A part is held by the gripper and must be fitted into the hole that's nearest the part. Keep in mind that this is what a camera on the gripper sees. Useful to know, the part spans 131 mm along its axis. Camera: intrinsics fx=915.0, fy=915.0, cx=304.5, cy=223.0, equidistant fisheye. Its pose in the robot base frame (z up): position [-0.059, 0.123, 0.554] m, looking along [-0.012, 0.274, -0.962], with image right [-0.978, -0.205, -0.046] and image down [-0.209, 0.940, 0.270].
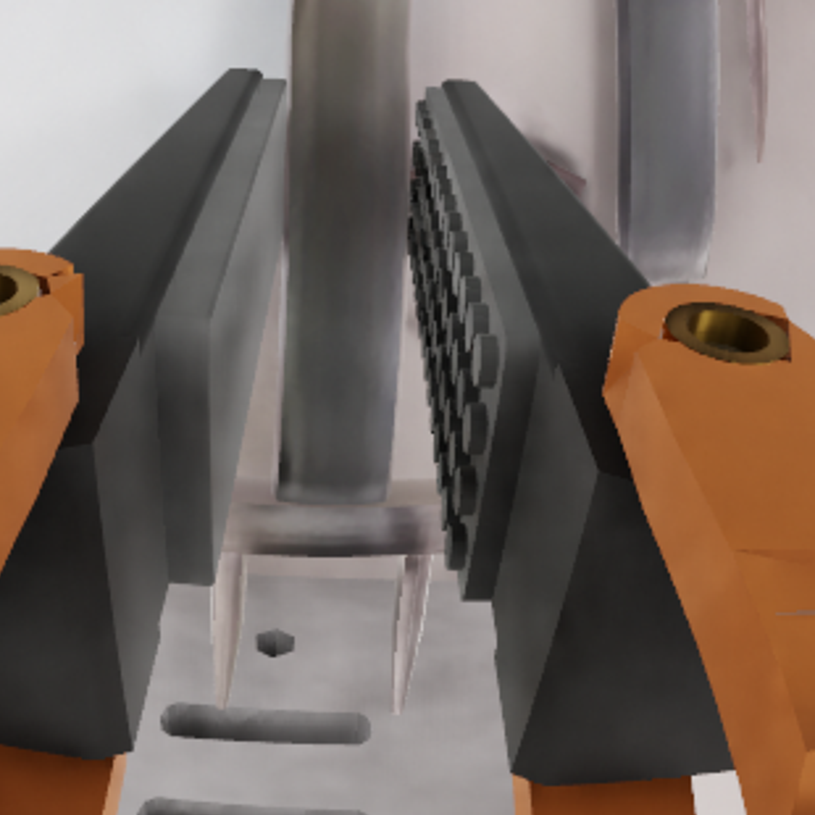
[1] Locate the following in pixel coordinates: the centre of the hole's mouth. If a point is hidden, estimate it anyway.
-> (265,726)
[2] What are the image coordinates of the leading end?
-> (309,711)
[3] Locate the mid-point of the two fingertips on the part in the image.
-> (347,167)
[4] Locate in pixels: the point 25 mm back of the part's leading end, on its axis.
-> (318,552)
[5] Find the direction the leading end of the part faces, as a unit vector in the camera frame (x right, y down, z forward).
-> [-0.04, 1.00, 0.03]
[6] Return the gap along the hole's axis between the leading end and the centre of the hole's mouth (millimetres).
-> 4.0 mm
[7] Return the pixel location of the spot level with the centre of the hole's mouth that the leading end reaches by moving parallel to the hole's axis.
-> (308,730)
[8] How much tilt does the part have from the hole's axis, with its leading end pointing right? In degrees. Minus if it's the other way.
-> -1
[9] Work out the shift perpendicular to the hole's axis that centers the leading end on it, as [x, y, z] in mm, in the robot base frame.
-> [6.1, 1.1, -0.4]
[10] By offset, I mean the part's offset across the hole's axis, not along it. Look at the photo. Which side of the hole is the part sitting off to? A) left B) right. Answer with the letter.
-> B
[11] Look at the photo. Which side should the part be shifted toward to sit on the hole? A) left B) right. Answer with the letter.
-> A
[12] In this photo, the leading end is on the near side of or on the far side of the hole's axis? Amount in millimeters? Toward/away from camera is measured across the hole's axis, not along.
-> Near side, 0.7 mm
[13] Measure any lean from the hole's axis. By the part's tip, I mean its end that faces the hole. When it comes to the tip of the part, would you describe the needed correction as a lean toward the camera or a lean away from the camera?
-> Away
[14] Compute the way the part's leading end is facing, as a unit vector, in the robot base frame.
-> [-0.17, 0.96, 0.24]
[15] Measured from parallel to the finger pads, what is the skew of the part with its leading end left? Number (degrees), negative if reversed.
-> 0
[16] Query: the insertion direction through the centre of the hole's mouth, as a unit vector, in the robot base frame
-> [-0.18, 0.98, 0.00]
